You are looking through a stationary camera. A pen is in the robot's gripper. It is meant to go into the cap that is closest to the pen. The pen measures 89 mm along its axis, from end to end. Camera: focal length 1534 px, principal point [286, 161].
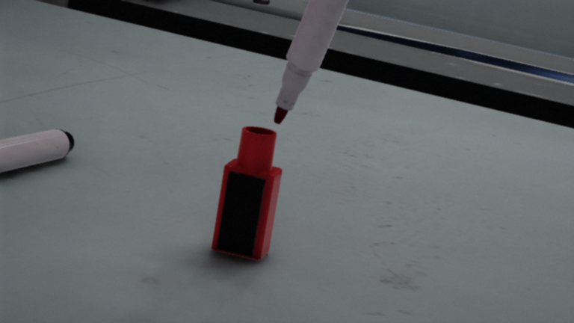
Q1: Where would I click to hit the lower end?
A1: [276, 122]

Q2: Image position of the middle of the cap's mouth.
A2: [259, 130]

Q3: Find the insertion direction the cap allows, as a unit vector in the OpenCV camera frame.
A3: [-0.16, 0.96, 0.24]

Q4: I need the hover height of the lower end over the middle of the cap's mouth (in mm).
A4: 2.4 mm

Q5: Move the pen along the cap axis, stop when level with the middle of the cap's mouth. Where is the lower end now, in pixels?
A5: [275, 131]

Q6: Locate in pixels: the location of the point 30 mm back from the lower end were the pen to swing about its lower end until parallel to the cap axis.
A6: [295, 10]

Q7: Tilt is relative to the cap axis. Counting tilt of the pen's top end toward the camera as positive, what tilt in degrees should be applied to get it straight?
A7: -11.2°

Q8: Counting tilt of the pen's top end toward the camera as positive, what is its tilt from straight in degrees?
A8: 11.2°

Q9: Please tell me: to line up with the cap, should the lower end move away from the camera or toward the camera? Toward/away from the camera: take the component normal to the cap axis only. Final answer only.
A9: toward

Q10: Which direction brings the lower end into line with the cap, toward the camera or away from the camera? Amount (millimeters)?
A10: toward, 1.8 mm

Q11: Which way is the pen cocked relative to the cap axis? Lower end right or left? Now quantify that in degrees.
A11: left, 12.5 degrees

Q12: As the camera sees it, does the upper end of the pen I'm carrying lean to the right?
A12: Yes
